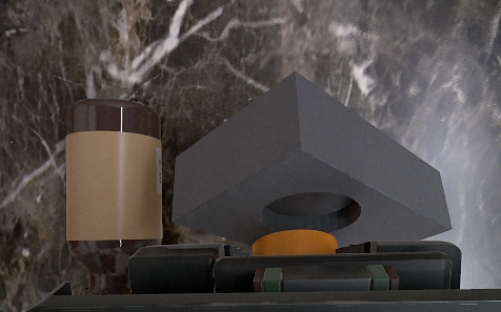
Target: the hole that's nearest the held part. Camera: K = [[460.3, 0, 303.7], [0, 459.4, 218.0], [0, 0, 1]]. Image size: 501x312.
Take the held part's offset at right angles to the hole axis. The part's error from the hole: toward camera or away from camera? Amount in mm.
Away from camera, 16 mm.

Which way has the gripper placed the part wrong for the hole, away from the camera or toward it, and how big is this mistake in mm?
Away from the camera, 16 mm.

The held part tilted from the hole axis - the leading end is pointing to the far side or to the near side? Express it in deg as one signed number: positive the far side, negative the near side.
-1
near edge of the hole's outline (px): (309, 192)
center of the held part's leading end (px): (294, 245)

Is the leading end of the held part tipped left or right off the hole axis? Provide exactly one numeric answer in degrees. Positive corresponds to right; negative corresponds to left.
0
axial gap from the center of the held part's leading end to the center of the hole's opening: 5 mm
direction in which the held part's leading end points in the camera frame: [-0.07, -0.91, 0.40]
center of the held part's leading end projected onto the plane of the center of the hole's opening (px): (294, 234)
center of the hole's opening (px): (310, 216)
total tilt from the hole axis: 1 degree
